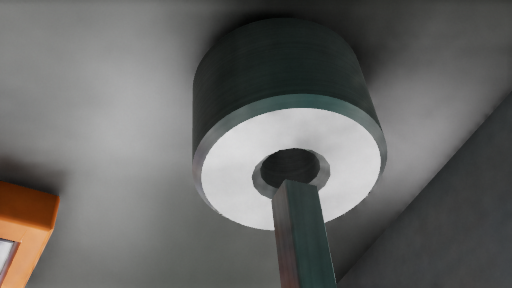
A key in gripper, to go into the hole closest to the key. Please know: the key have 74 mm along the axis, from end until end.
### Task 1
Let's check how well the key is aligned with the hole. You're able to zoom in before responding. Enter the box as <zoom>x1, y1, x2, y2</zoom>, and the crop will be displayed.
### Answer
<zoom>180, 90, 370, 280</zoom>
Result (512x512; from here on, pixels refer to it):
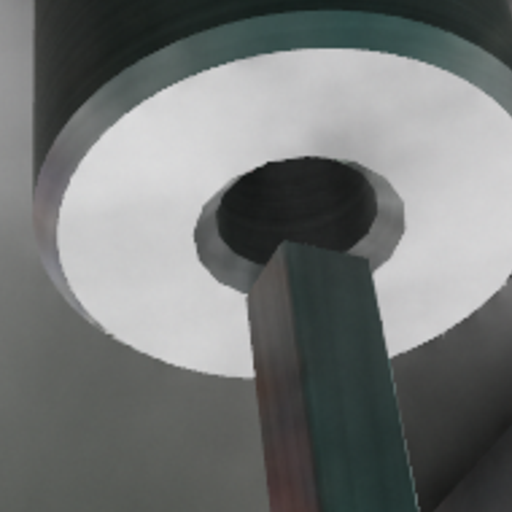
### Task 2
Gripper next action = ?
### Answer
It's lined up and straight, so guide it straight in.
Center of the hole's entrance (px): [299, 231]
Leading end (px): [306, 275]
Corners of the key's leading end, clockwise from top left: [281, 234], [373, 253], [330, 314], [241, 296]
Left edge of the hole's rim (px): [201, 247]
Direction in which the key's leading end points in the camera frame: [-0.07, -0.71, 0.70]
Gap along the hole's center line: 5.0 mm
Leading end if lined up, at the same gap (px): [307, 277]
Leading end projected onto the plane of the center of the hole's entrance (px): [299, 229]
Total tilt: 0.8°
